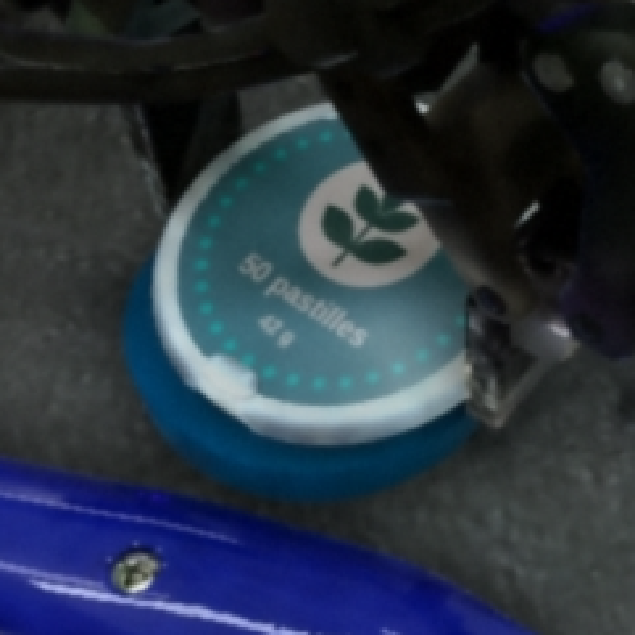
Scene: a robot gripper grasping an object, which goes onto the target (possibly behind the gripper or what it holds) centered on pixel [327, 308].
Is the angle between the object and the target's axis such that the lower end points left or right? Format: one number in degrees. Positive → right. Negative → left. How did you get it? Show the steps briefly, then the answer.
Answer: Lower end at (354, 262)
10 mm back along its center line: (341, 238)
If it were straight, that would be at (353, 229)
The difference has a component of 12.2 px left
At about 5.34 px/mm, that's 12.2 / 5.34 = 2.3 mm
Its upper end leans asin(2.3 / 10) = 13° that way, so its lower end points right
So: +13
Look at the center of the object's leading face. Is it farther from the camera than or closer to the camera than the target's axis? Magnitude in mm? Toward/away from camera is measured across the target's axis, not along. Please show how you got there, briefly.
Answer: Lower end at (354, 262), target at (327, 308)
Gap along the axis ≈ 13.6 mm
Pushed straight on, it lands at (356, 303)
Its miss has a component of 3.4 px farther from the camera
Scale that way ≈ 3.72 px/mm
Offset = 3.4 / 3.72 = 0.9 mm
So: 0.9 mm farther
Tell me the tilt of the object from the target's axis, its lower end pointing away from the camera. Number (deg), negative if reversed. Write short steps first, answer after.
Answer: Lower end at (354, 262)
10 mm back along its center line: (341, 238)
If it were straight, that would be at (353, 229)
The difference has a component of 6.5 px closer to the camera
At about 3.83 px/mm, that's 6.5 / 3.83 = 1.7 mm
Its upper end leans asin(1.7 / 10) = 10° that way, so its lower end points farther from the camera
So: +10
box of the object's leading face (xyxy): [157, 106, 545, 445]
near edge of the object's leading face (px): (376, 440)
